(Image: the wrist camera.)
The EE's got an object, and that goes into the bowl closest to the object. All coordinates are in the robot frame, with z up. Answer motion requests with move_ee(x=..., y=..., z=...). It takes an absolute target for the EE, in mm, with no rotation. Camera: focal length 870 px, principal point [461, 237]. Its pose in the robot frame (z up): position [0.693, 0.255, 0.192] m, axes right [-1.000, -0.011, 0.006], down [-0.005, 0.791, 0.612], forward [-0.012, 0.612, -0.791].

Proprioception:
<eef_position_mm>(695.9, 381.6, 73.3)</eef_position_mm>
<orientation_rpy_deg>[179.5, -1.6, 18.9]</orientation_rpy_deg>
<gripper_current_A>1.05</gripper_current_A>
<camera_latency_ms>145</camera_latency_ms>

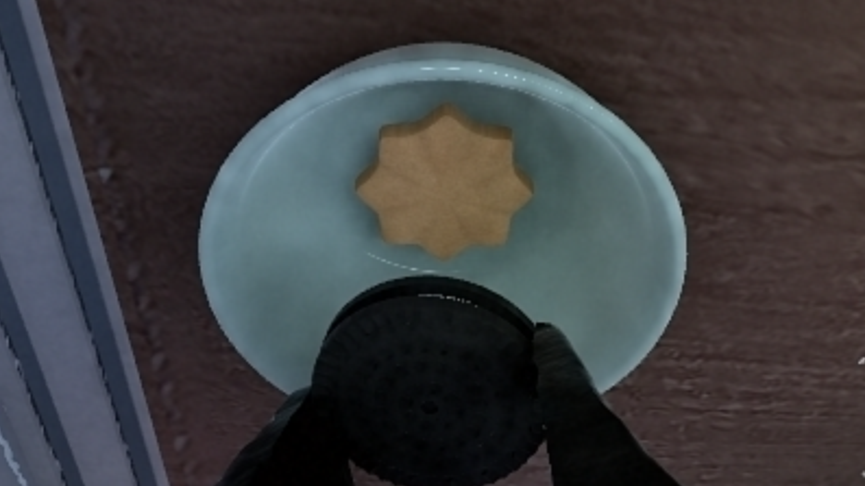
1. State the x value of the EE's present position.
695.9 mm

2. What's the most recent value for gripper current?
1.05 A

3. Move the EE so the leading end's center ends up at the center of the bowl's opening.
move_ee(x=694.8, y=381.2, z=48.3)
